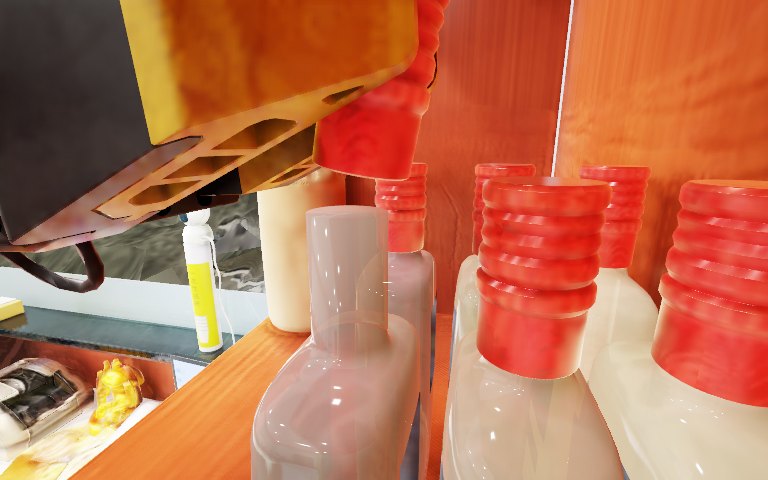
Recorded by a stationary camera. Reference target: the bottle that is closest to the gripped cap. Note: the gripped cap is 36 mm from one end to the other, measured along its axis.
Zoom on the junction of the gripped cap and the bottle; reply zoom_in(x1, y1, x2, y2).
zoom_in(260, 50, 490, 280)
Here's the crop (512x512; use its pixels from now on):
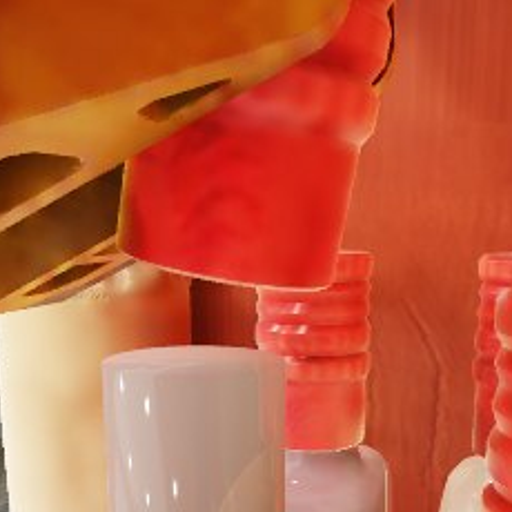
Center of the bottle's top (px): [194, 359]
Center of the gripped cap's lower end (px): [225, 268]
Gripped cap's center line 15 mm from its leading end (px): [251, 102]
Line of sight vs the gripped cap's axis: 83°
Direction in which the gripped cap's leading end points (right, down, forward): [-0.18, 0.94, 0.30]
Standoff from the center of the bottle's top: 9.1 mm
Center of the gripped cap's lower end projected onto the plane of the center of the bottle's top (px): [226, 362]
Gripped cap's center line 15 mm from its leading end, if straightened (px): [221, 100]

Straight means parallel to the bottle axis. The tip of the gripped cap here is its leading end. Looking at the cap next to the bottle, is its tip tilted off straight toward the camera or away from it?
Its tip is tilted off away from the camera.

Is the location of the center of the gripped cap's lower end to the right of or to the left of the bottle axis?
Right

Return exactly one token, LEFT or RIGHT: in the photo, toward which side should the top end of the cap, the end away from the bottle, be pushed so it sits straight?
LEFT
